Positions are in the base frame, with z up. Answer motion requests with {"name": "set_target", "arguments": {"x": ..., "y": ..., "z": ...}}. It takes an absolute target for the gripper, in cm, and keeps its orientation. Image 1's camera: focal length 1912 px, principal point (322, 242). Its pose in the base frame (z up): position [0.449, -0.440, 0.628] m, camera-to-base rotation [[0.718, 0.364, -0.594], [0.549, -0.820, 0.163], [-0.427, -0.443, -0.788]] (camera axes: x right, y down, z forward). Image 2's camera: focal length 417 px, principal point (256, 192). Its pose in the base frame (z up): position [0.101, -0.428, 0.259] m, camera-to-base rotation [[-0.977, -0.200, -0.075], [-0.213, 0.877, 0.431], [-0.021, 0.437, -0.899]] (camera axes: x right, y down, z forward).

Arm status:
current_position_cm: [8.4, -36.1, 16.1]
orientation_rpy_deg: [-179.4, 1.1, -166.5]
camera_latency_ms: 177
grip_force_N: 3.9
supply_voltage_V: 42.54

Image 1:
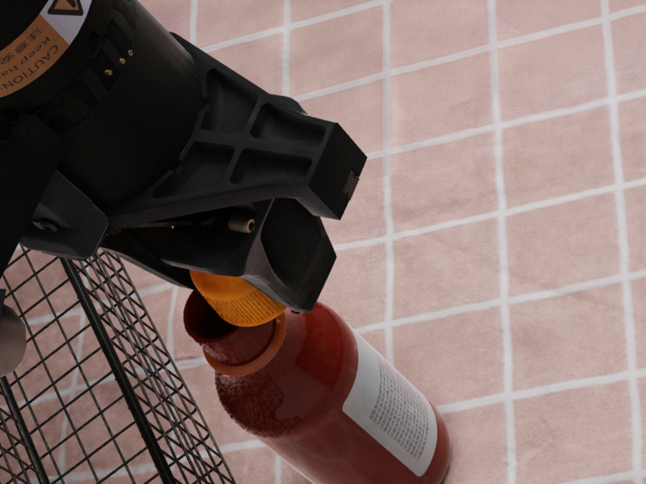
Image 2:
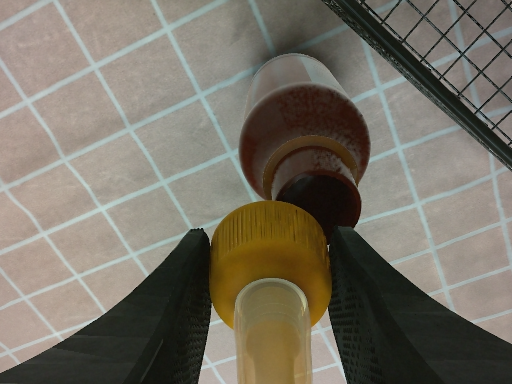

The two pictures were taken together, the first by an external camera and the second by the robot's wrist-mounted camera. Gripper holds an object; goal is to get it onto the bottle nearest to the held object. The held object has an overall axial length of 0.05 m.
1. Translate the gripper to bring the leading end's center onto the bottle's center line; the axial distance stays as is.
{"name": "set_target", "arguments": {"x": 7.3, "y": -37.4, "z": 16.1}}
